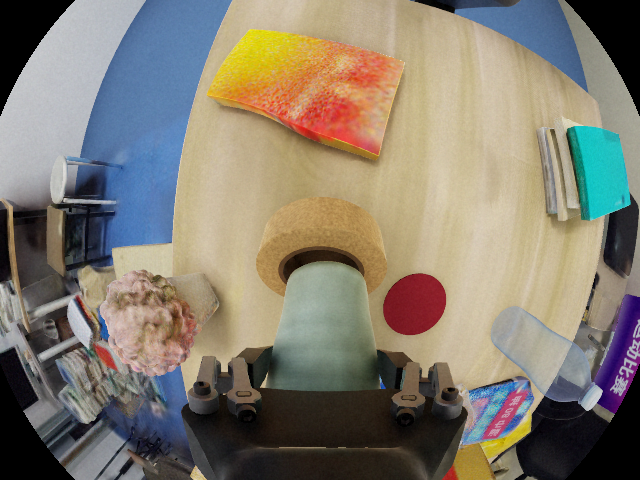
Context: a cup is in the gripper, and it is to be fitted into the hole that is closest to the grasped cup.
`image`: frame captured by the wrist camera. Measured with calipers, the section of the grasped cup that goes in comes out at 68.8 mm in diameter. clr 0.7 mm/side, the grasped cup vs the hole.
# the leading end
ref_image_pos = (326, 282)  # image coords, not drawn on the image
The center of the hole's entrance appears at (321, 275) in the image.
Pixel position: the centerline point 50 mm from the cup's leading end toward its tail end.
(325, 337)
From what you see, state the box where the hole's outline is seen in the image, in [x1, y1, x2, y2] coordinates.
[283, 250, 359, 294]
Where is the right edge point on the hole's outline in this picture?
(359, 275)
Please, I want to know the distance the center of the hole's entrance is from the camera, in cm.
21.7 cm
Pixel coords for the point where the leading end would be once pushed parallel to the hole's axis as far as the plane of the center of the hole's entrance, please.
(326, 270)
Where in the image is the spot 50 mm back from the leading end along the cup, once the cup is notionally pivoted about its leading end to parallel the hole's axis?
(325, 336)
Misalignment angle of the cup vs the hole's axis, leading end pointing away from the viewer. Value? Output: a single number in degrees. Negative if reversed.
-0.6
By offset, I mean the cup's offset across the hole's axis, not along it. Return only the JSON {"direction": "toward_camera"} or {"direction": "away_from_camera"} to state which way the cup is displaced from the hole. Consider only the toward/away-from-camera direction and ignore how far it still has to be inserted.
{"direction": "toward_camera"}
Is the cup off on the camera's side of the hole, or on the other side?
the camera's side
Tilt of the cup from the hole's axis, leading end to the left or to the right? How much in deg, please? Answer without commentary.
Left, 0.1°
